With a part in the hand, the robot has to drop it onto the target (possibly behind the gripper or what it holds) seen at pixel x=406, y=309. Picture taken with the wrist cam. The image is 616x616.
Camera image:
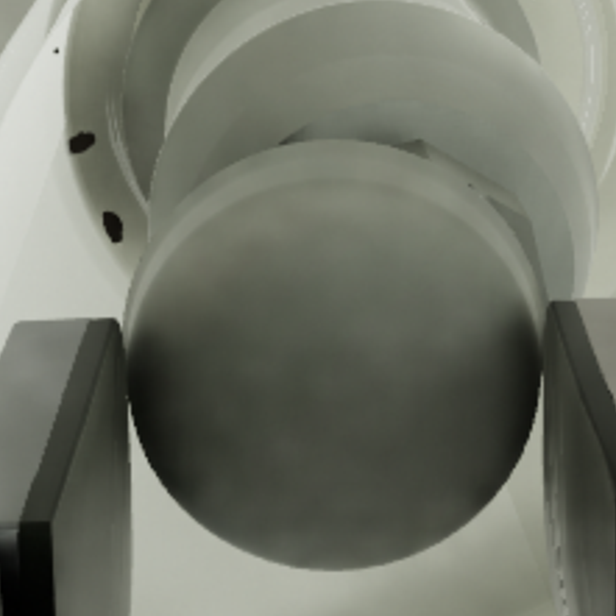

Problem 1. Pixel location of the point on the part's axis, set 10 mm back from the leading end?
(334, 394)
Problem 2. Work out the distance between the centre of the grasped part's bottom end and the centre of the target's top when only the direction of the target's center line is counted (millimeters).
17 mm
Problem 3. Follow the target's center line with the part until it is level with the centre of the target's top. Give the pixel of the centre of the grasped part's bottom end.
(316, 269)
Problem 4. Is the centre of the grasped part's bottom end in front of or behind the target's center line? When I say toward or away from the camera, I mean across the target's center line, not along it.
in front
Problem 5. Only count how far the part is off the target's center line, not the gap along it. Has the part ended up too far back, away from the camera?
No
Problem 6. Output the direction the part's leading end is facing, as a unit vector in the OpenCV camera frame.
[-0.05, -0.26, 0.96]
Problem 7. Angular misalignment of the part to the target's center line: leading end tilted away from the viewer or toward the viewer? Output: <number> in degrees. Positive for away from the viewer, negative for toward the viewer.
2
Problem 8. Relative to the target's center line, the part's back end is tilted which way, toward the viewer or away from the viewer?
toward
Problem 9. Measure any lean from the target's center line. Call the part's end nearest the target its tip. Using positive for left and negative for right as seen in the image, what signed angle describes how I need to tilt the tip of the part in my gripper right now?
4°
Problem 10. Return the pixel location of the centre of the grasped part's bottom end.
(334, 344)
